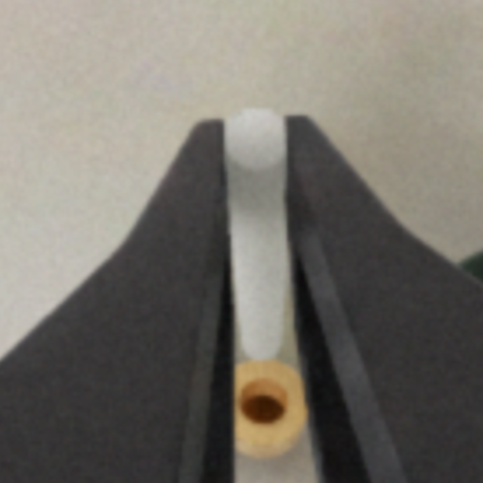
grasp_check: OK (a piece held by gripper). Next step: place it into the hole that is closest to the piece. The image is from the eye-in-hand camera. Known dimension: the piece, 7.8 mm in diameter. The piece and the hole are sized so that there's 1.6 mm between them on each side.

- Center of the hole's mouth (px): [263, 401]
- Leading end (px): [261, 343]
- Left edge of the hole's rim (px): [238, 400]
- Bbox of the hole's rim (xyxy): [238, 378, 287, 424]
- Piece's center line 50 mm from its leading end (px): [259, 275]
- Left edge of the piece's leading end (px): [242, 342]
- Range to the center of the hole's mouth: 23.2 cm
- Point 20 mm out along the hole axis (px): [263, 385]
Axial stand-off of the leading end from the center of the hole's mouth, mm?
Hard to tell when looking along the axis: roughly 18 to 43 mm. A look from the side would settle it.
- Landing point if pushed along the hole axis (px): [261, 366]
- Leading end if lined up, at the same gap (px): [263, 381]
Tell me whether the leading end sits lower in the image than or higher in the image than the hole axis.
Higher
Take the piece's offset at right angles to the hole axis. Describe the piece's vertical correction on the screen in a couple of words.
Move it down
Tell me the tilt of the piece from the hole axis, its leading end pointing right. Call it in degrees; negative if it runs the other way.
1
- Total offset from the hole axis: 8.3 mm
